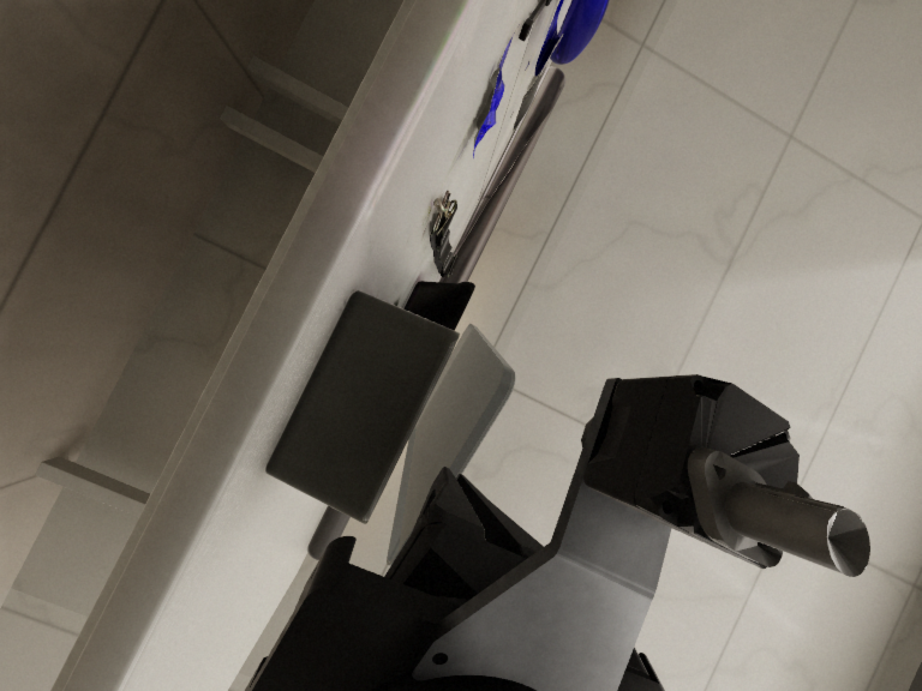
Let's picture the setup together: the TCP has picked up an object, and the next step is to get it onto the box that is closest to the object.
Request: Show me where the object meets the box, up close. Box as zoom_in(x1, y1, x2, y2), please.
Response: zoom_in(200, 251, 640, 691)
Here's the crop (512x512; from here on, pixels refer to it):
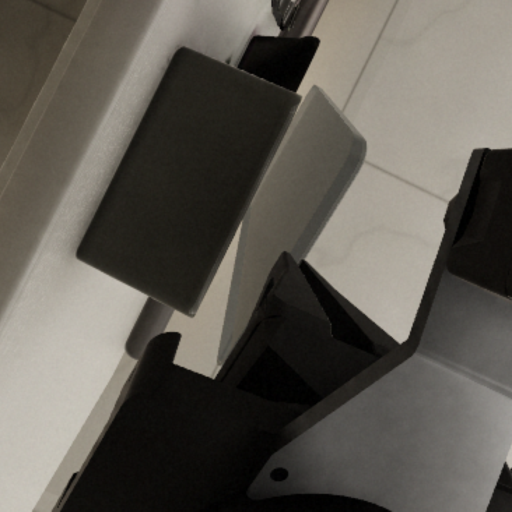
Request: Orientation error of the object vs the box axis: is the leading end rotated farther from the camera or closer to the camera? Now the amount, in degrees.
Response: 5 deg closer
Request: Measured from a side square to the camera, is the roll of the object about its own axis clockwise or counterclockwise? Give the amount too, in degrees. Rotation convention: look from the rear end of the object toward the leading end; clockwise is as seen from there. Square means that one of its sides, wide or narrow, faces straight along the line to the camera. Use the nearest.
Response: 20 deg counterclockwise
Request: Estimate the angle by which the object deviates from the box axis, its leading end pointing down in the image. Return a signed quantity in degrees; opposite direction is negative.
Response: -1
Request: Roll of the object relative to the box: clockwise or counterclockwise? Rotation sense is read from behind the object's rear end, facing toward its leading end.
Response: counterclockwise
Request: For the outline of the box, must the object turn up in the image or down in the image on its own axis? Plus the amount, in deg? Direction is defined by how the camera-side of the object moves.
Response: 9 deg up
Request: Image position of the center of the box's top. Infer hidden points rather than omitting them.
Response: (256, 173)
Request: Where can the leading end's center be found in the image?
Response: (279, 182)
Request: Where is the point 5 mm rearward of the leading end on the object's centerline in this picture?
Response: (285, 185)
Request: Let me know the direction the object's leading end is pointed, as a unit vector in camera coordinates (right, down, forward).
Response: [-0.87, -0.47, -0.16]
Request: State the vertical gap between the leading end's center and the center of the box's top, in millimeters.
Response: 17.9
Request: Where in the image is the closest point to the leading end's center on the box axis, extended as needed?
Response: (276, 182)
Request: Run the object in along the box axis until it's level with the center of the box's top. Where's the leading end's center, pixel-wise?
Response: (258, 172)
